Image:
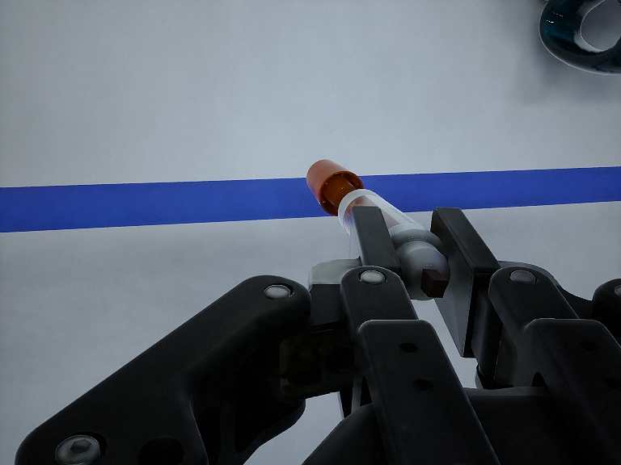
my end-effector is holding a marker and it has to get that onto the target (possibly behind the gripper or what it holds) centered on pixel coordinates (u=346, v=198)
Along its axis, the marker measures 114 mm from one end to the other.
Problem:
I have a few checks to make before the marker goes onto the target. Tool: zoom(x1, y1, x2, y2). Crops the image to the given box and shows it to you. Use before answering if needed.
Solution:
zoom(310, 150, 410, 250)
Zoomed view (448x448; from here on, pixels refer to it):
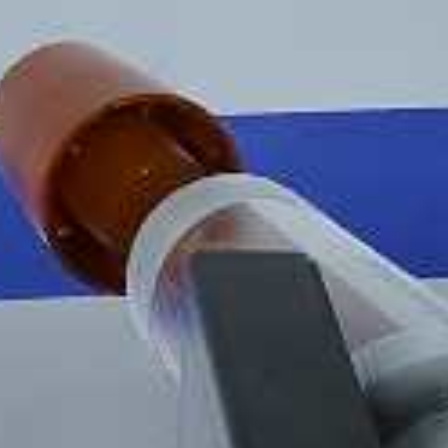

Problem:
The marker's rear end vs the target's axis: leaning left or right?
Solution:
left

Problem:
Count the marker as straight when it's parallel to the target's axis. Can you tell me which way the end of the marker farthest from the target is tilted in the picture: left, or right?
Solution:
Left

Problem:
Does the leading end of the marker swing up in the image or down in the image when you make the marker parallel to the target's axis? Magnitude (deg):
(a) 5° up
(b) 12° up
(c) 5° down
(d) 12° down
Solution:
b

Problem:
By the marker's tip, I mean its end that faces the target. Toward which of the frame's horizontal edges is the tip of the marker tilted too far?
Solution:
Toward the bottom edge

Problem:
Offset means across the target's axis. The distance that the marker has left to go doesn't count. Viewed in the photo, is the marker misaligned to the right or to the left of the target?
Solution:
Right

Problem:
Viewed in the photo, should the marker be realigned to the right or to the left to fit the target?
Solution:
Left

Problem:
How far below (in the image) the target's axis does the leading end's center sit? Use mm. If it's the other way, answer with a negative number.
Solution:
4
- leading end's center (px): [231, 278]
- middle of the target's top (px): [164, 216]
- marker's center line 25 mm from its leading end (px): [278, 325]
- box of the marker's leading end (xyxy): [126, 173, 335, 382]
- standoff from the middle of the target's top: 4 mm
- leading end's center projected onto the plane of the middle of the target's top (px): [213, 261]
